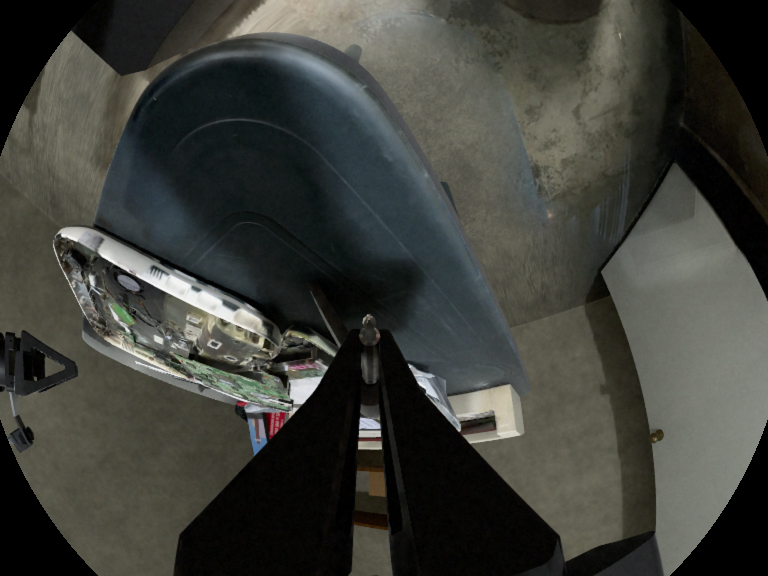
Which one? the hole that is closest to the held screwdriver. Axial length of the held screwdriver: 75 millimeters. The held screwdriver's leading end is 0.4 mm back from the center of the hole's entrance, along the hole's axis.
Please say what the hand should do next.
Tilt the held screwdriver's tail end 3° to the left and 5° further from the camera, pivoting on its leading end. Then guide it straight in.
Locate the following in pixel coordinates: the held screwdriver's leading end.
x=370, y=376
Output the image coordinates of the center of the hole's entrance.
x=369, y=376
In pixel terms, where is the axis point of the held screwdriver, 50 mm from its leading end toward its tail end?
x=369, y=347
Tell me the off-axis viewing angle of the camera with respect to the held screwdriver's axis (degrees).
11°
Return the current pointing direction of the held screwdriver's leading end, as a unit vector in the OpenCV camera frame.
[-0.04, 0.50, 0.87]
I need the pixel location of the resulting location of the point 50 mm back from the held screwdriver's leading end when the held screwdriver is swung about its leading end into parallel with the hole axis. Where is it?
x=359, y=337
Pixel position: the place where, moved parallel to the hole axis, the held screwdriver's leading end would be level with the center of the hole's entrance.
x=370, y=377
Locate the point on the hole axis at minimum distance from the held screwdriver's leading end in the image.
x=369, y=376
